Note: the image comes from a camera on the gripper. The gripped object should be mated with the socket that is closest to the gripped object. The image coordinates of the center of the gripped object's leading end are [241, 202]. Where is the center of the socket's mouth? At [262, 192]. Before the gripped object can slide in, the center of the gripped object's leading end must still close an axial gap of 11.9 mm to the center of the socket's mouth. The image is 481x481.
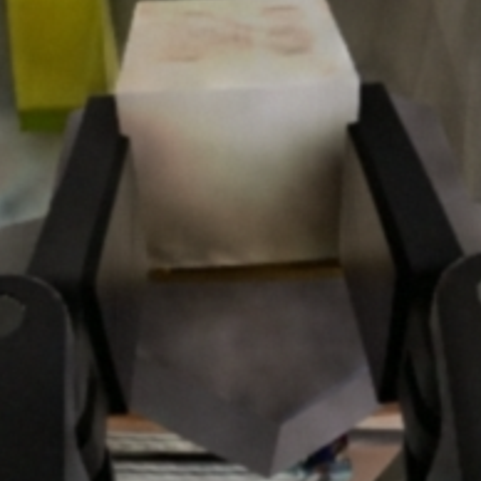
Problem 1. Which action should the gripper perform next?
Tilt the gripped object's tail end 4 deg to the right and 11 deg toward the viewer, pivoting on its leading end. Shift the gripped object 3.4 mm to the right and 12.7 mm away from the viewer. Then push it straight in.
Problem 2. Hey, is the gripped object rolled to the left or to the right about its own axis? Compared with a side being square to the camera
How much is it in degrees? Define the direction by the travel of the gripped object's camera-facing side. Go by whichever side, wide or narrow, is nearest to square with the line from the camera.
right, 1 deg
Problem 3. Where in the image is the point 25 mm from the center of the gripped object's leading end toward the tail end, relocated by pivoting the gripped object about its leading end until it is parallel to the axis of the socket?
[245, 76]
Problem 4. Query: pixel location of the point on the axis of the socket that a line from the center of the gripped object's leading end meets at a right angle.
[265, 145]
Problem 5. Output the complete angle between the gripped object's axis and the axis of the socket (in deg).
11 deg
